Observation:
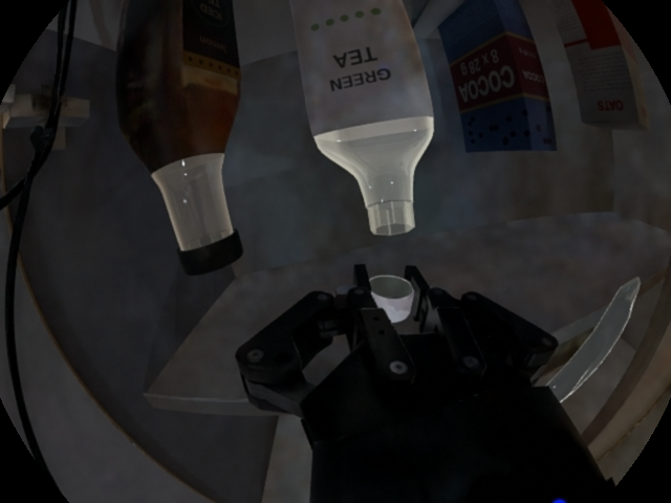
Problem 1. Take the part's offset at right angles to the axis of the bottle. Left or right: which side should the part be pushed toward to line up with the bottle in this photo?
right
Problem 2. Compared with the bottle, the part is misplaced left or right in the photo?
Left
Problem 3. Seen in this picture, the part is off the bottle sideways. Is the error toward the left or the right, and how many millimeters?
Toward the left, 5 mm
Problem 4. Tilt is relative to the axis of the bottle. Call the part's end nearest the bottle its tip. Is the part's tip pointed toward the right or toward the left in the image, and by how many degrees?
Toward the right, 12°
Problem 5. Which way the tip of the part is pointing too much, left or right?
It points too much to the right.
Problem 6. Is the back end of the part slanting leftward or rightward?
It slants leftward.
